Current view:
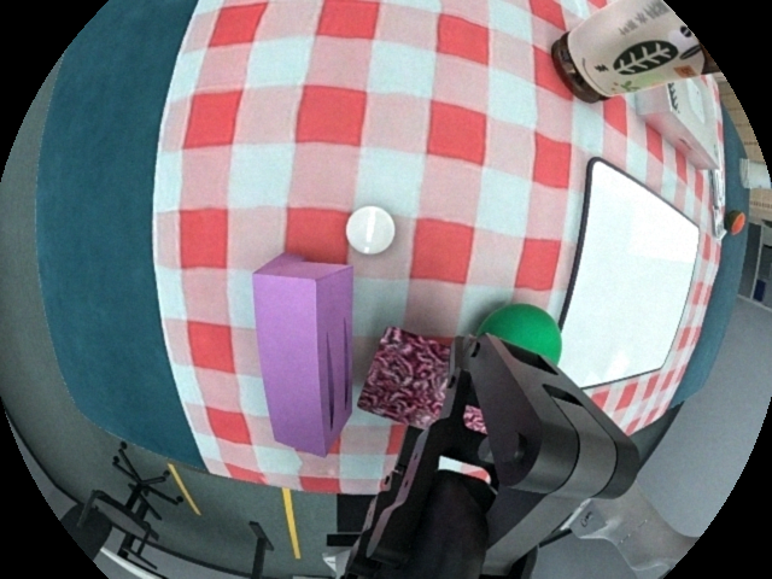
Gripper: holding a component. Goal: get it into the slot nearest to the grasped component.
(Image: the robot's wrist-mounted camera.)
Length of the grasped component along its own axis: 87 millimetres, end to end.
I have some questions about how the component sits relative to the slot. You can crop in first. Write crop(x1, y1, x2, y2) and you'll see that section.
crop(320, 280, 510, 470)
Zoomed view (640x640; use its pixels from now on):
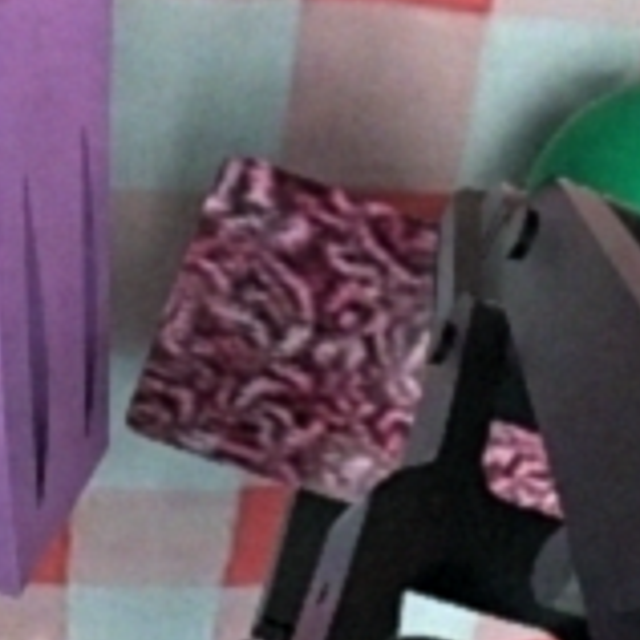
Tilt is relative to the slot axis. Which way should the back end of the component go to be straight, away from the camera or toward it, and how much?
Toward the camera, 14 degrees.
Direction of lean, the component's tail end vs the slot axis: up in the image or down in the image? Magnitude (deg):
11° down
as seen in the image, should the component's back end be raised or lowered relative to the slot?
it should be raised.
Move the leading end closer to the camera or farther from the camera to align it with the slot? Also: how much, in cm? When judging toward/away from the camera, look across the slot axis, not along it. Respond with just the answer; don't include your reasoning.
0.03 cm closer
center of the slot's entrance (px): [90, 285]
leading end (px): [170, 297]
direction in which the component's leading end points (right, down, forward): [-0.94, -0.35, 0.04]
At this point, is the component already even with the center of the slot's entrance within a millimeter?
no
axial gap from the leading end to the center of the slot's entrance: 1.34 cm
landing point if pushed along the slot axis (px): [91, 282]
